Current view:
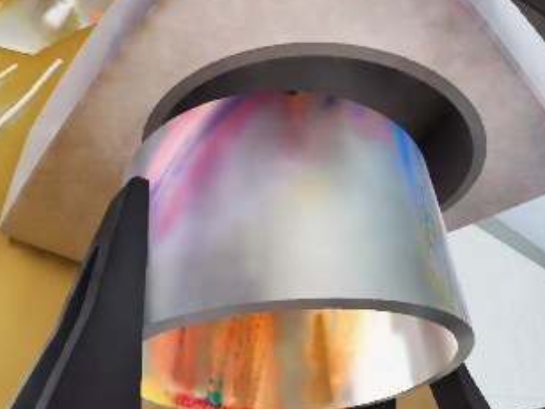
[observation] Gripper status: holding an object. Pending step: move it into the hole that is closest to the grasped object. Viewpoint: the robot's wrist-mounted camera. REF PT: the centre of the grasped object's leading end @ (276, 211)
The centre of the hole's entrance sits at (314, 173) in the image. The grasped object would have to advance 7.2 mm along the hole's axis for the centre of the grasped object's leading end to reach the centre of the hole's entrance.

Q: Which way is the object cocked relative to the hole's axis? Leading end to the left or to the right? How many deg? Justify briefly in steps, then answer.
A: Leading end at (276, 211)
30 mm back along its center line: (283, 312)
If it were straight, that would be at (273, 317)
The difference has a component of 10.8 px to the right
At about 4.11 px/mm, that's 10.8 / 4.11 = 2.6 mm
Its rear end leans asin(2.6 / 30) = 5° that way, so its leading end points to the left
So: left, 5°
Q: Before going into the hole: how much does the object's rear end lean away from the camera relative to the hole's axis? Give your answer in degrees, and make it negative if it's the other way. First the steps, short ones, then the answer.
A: Leading end at (276, 211)
30 mm back along its center line: (283, 312)
If it were straight, that would be at (273, 317)
The difference has a component of 4.4 px nearer to the camera
At about 1.2 px/mm, that's 4.4 / 1.2 = 3.7 mm
Its rear end leans asin(3.7 / 30) = 7° that way, so its leading end points further from the camera
So: -7
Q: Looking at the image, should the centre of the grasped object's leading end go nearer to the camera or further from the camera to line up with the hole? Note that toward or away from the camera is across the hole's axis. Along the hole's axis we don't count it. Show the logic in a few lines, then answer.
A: Leading end at (276, 211), hole at (314, 173)
Gap along the axis ≈ 7.2 mm
Pushed straight in, it lands at (276, 188)
Its miss has a component of 15.5 px further from the camera
Scale that way ≈ 1.98 px/mm
Offset = 15.5 / 1.98 = 7.8 mm
So: nearer
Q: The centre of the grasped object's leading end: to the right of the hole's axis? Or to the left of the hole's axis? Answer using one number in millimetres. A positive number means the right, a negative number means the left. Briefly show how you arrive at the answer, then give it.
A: Leading end at (276, 211), hole at (314, 173)
Gap along the axis ≈ 7.2 mm
Pushed straight in, it lands at (276, 188)
Its miss has a component of 37.0 px to the left
Scale that way ≈ 3.67 px/mm
Offset = 37.0 / 3.67 = 10.1 mm
So: -10.1
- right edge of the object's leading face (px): (424, 202)
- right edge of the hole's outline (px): (466, 177)
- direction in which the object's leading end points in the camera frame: [-0.12, -0.81, 0.57]
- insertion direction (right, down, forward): [-0.02, -0.88, 0.48]
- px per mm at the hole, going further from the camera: 2.1
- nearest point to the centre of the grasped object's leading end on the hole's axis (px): (314, 196)
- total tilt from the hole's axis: 9°
